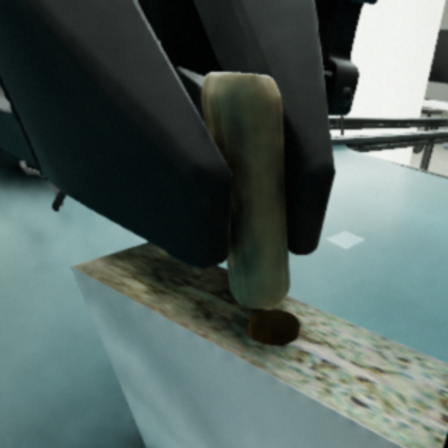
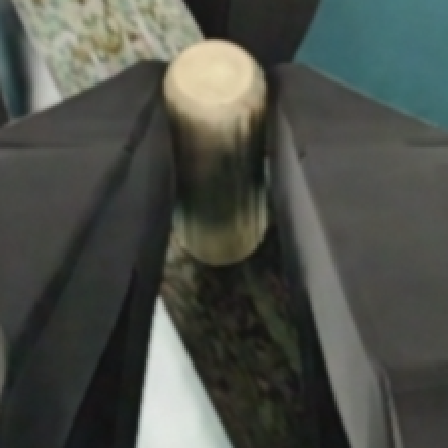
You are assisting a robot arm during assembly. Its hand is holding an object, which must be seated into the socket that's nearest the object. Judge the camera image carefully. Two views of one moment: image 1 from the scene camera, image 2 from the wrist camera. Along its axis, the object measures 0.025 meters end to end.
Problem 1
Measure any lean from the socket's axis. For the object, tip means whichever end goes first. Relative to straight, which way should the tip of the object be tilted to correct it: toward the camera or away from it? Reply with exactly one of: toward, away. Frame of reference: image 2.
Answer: toward
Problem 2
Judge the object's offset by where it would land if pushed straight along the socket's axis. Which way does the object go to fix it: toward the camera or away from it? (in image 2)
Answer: Away from the camera, 3.1 mm.
